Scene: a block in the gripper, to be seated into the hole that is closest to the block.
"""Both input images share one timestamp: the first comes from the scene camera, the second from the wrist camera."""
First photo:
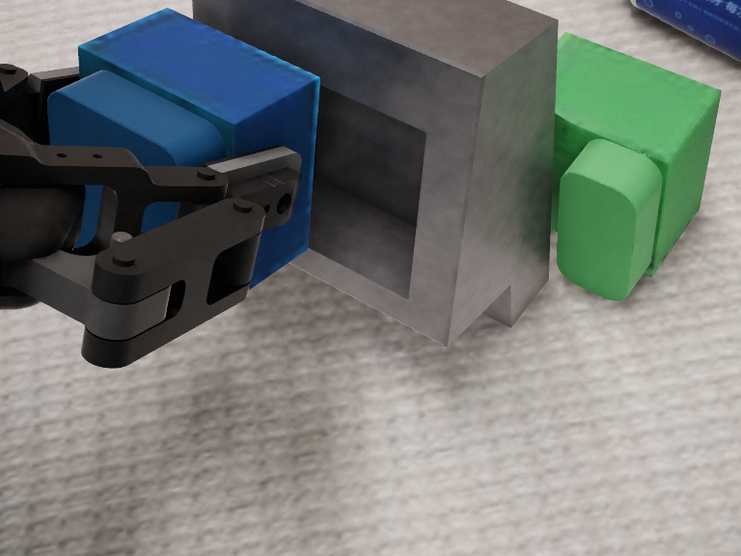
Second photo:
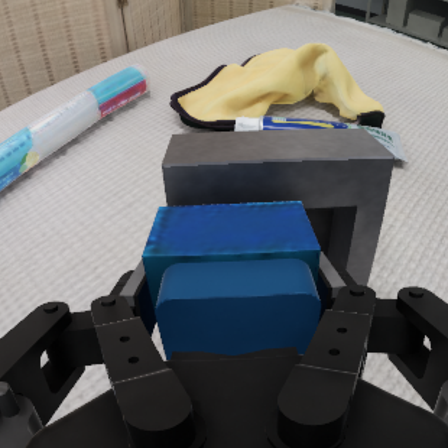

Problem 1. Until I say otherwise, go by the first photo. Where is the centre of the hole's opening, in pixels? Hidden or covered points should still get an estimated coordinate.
(334, 180)
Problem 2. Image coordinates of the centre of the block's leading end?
(239, 130)
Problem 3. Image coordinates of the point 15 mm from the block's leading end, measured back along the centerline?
(207, 147)
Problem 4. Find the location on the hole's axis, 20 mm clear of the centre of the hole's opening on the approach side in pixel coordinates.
(295, 209)
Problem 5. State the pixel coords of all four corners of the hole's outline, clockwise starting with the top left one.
(257, 56), (426, 132), (408, 299), (257, 221)
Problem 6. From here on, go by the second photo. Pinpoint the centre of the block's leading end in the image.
(232, 263)
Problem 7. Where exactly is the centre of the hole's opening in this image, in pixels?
(290, 262)
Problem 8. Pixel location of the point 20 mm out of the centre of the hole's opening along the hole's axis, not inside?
(297, 288)
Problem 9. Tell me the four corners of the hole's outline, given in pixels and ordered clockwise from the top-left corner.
(226, 212), (357, 205), (339, 300), (231, 309)
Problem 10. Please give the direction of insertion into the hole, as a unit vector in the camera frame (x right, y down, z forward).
[-0.06, -0.47, 0.88]
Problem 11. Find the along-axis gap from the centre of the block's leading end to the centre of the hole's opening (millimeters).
11.2
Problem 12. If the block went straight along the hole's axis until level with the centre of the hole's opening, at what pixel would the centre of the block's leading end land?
(231, 248)
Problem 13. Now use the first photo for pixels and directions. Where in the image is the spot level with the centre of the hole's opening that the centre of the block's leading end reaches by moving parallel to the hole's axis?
(261, 115)
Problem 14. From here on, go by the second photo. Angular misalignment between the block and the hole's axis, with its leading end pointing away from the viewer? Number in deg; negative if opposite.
3.3
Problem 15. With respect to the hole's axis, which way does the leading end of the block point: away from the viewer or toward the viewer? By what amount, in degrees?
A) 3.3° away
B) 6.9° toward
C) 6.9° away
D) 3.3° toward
A
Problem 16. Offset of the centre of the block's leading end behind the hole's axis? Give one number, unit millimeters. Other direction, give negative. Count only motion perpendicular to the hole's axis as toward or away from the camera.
-16.1
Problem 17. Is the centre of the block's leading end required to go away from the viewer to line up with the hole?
yes
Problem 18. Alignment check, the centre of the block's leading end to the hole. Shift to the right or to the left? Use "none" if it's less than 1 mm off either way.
right
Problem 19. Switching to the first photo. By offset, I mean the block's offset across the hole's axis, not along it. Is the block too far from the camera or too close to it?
Too far from the camera, by 11.5 mm.
